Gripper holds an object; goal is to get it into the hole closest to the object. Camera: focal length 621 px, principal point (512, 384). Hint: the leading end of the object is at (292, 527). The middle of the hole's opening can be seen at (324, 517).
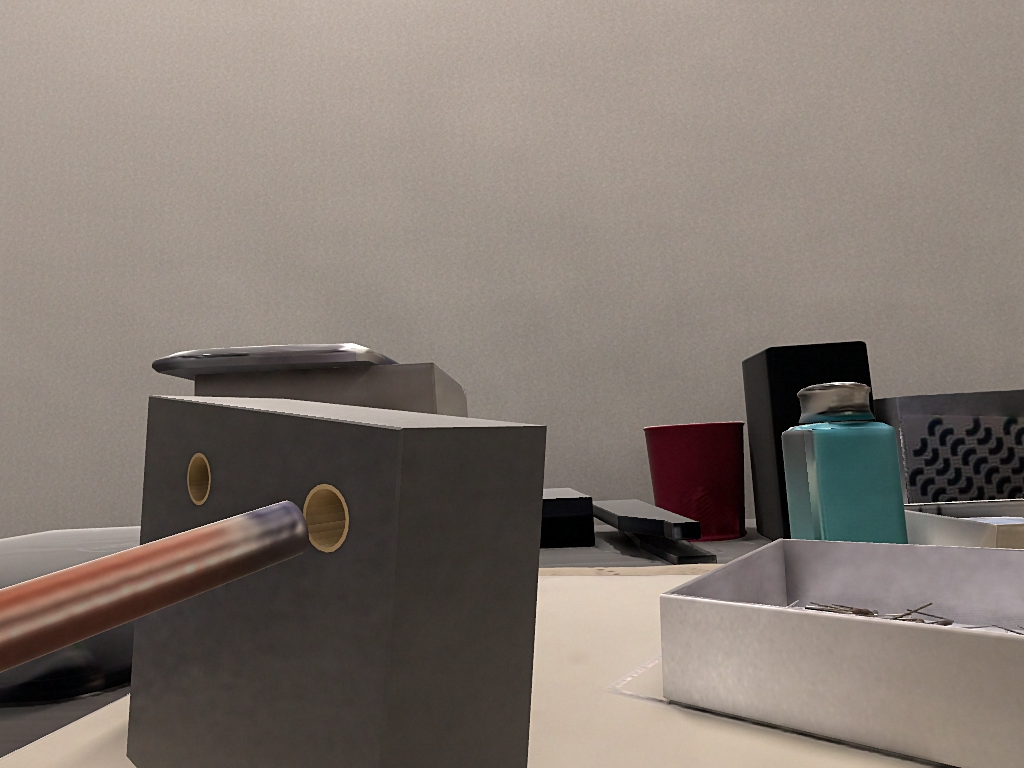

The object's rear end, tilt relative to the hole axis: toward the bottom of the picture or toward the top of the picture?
down
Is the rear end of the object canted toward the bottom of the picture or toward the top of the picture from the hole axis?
down
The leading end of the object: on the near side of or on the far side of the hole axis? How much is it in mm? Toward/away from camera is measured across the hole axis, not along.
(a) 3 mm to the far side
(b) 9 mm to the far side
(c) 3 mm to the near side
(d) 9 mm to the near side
c
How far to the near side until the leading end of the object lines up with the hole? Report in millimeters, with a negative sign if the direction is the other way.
-3
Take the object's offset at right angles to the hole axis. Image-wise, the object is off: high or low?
Low
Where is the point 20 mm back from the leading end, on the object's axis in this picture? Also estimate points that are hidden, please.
(155, 575)
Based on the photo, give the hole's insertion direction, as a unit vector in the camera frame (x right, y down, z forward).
[0.64, 0.04, 0.77]
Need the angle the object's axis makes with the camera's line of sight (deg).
62
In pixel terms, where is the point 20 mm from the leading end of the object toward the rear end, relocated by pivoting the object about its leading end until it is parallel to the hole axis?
(153, 547)
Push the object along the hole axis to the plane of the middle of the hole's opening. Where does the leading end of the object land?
(336, 520)
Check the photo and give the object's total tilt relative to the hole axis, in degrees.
10
